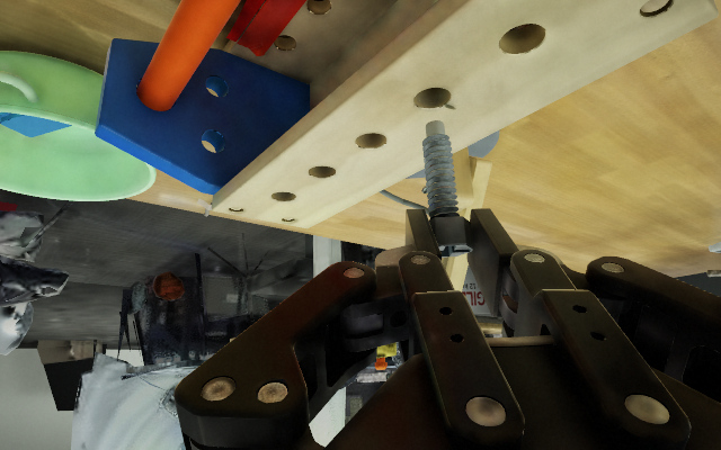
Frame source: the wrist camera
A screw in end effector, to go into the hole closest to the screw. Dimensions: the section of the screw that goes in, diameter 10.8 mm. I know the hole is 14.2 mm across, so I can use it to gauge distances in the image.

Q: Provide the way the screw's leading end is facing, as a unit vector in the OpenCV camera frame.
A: [-0.04, -0.95, 0.31]

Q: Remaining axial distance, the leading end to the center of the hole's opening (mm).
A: 10.2 mm

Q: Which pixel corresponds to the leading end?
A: (434,124)

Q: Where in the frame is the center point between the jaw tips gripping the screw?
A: (446,234)

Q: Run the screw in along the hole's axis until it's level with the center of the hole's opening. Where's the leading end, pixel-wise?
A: (432,102)

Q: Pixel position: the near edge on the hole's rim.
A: (431,88)

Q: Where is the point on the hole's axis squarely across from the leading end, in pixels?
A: (434,121)

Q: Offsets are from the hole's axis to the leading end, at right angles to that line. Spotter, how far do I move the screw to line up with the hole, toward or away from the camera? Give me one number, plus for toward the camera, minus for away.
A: +2.2 mm

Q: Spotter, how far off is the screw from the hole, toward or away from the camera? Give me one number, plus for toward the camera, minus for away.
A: -2.2 mm

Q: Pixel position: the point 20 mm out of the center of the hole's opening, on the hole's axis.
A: (437,144)

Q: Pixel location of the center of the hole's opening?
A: (432,98)

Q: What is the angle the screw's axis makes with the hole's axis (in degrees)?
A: 1°
